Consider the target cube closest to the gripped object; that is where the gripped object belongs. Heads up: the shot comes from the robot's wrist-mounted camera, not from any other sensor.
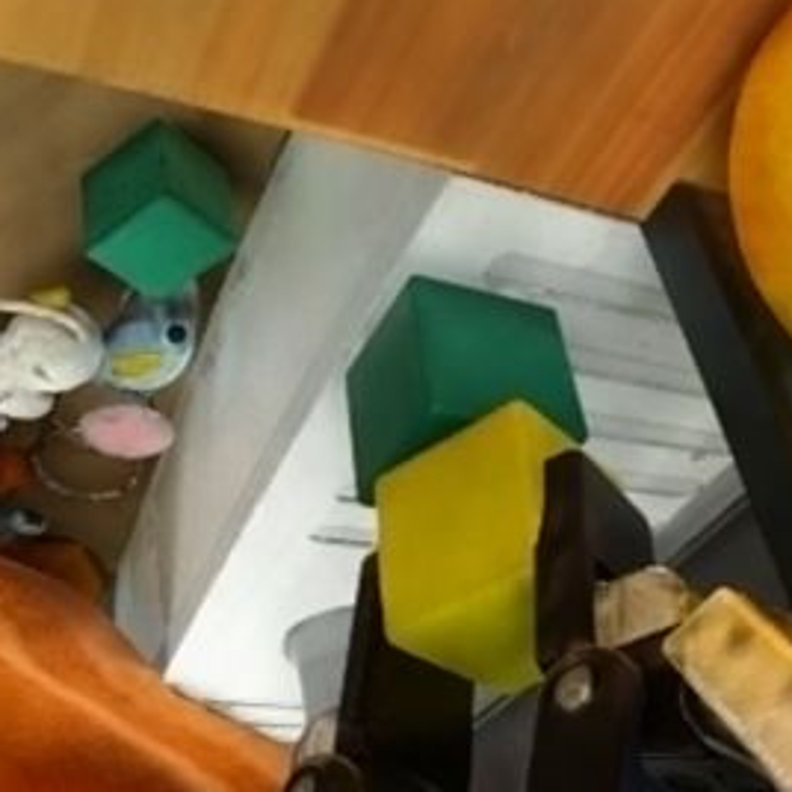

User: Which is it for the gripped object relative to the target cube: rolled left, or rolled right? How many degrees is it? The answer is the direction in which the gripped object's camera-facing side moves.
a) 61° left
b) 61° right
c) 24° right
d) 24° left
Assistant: c
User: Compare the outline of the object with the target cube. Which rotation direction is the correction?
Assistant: Counterclockwise
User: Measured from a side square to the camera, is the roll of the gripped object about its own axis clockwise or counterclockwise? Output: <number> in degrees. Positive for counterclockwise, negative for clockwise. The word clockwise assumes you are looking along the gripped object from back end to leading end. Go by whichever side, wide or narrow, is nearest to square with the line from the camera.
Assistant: 32
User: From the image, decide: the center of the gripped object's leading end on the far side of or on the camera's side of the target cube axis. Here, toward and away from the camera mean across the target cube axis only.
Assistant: Camera's side
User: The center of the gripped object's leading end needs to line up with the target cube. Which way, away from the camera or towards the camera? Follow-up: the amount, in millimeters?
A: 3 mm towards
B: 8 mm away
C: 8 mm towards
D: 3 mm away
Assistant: D
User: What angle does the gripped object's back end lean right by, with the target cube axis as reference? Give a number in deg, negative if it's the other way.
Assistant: -4
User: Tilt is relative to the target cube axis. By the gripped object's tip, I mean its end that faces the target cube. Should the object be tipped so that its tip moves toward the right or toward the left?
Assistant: Its tip should move toward the left.
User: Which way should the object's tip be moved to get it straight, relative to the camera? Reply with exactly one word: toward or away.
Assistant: toward
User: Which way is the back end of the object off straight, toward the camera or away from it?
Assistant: Toward the camera, by 5°.
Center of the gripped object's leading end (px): (500, 477)
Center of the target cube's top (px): (473, 476)
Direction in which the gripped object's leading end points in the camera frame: [-0.14, -0.71, 0.69]
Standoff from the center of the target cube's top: 3 mm
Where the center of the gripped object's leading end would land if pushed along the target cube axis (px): (497, 462)
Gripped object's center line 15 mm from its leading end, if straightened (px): (518, 560)
